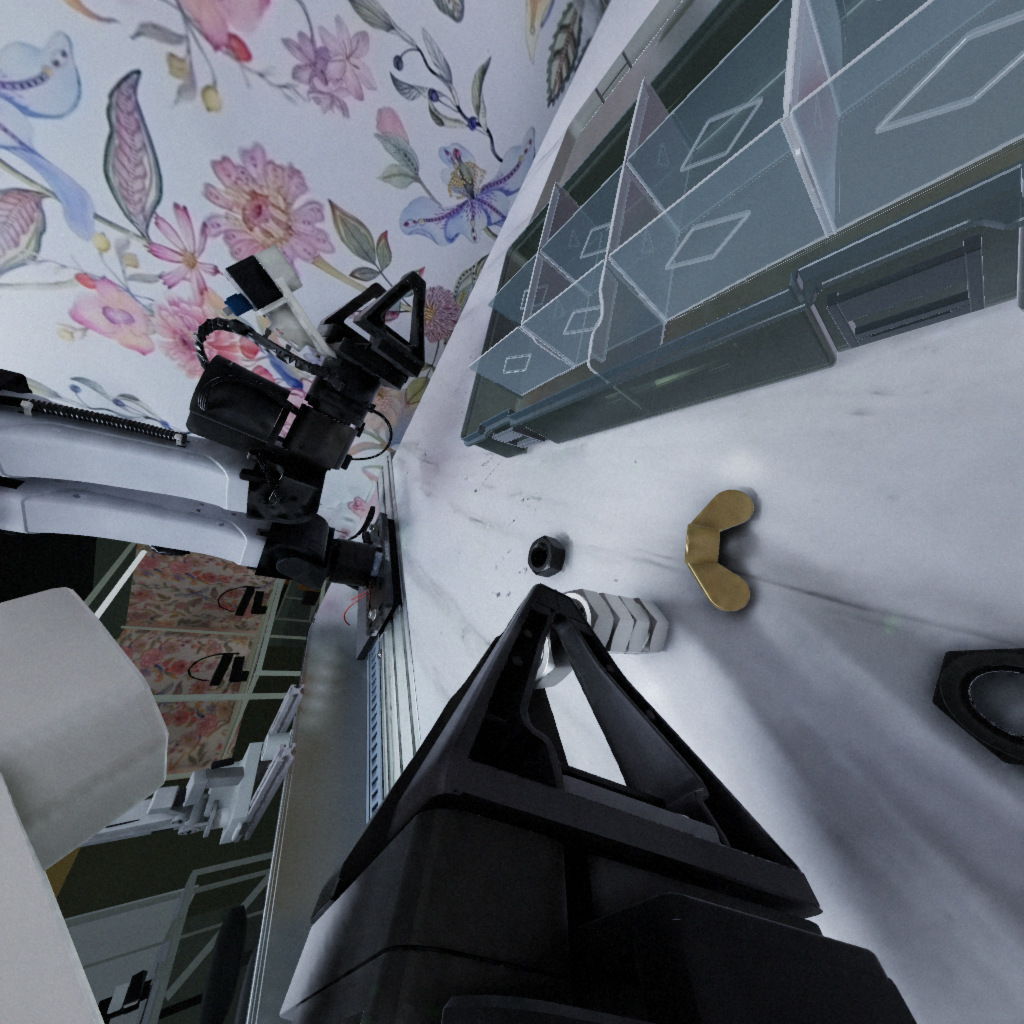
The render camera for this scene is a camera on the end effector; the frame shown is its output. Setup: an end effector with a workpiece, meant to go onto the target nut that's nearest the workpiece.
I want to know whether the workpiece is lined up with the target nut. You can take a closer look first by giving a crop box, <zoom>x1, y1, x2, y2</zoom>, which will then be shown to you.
<zoom>480, 550, 700, 770</zoom>
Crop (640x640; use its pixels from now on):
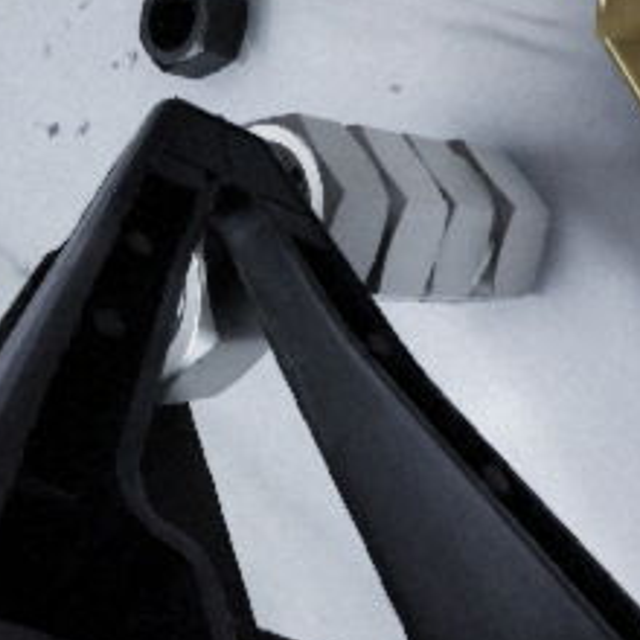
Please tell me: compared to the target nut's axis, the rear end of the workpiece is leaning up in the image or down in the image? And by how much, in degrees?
5.4° down
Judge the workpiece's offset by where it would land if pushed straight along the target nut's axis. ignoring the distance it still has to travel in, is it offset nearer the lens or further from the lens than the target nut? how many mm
nearer the lens, 6.6 mm
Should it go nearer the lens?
No
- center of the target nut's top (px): (260, 202)
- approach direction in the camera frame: [0.79, 0.27, 0.55]
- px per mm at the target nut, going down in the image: 7.5
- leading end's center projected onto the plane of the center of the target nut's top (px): (293, 281)
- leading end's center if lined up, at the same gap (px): (182, 191)
